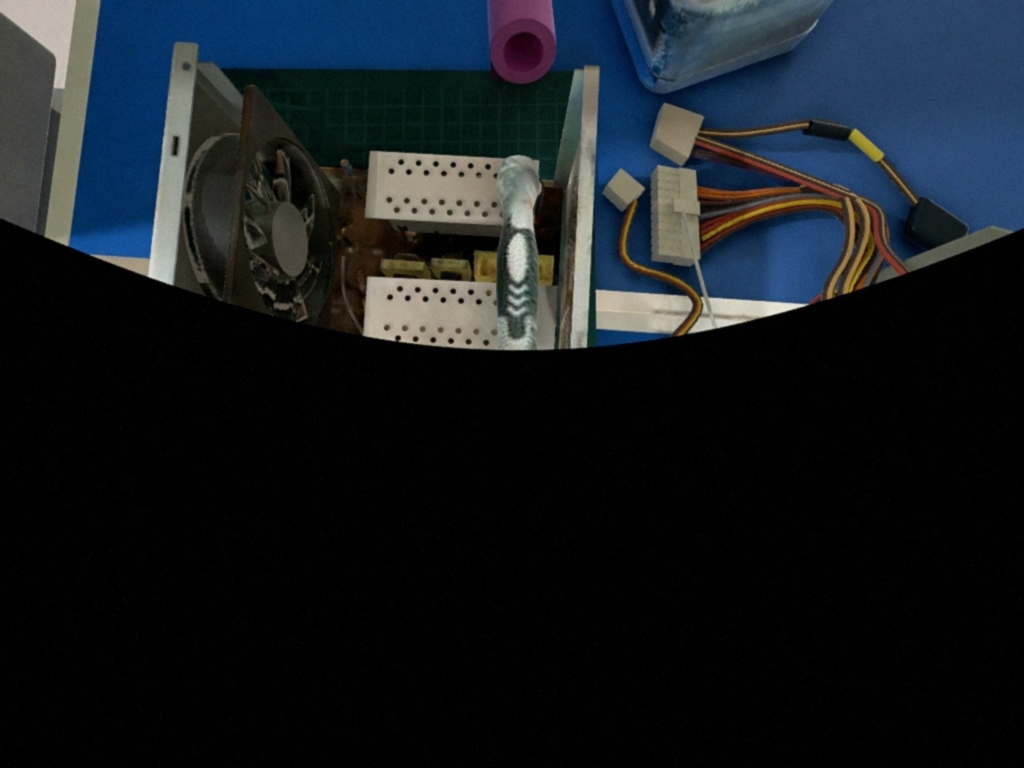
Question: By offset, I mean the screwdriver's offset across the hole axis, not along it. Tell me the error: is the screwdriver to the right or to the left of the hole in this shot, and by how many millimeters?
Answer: To the left, 5 millimeters
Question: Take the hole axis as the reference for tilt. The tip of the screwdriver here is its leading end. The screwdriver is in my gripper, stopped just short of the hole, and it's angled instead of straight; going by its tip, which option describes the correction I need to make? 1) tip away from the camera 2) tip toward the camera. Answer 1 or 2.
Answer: 1
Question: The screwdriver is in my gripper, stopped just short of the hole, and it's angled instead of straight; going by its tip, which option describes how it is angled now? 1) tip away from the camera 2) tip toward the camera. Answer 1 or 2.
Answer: 2
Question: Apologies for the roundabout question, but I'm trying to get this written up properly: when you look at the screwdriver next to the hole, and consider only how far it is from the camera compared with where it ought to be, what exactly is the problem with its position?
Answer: It's too close to the camera
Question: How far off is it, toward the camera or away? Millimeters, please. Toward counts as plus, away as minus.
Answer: +1 mm
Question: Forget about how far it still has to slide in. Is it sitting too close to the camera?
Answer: Yes
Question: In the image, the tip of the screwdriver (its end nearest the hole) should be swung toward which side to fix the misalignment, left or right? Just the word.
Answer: left
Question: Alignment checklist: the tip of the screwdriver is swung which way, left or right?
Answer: right
